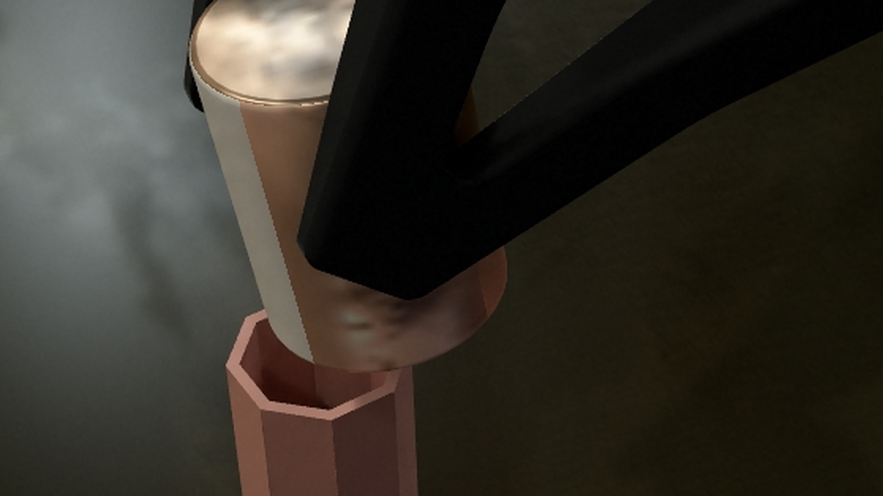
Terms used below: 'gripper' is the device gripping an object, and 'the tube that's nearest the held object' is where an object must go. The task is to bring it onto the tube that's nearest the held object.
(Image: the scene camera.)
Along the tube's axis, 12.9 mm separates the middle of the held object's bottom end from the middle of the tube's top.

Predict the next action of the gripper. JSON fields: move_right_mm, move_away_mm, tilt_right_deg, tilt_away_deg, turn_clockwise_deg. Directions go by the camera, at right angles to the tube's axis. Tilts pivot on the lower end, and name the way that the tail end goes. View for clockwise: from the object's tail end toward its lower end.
{"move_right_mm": -7.9, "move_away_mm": 4.0, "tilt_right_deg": 8, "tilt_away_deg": -1, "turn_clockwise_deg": 0}
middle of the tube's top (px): (317, 353)
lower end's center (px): (386, 289)
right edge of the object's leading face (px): (508, 267)
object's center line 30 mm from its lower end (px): (329, 66)
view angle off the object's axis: 48 degrees
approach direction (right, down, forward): [0.12, 0.72, 0.68]
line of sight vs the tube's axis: 45 degrees
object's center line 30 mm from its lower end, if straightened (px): (373, 64)
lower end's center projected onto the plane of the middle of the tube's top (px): (390, 373)
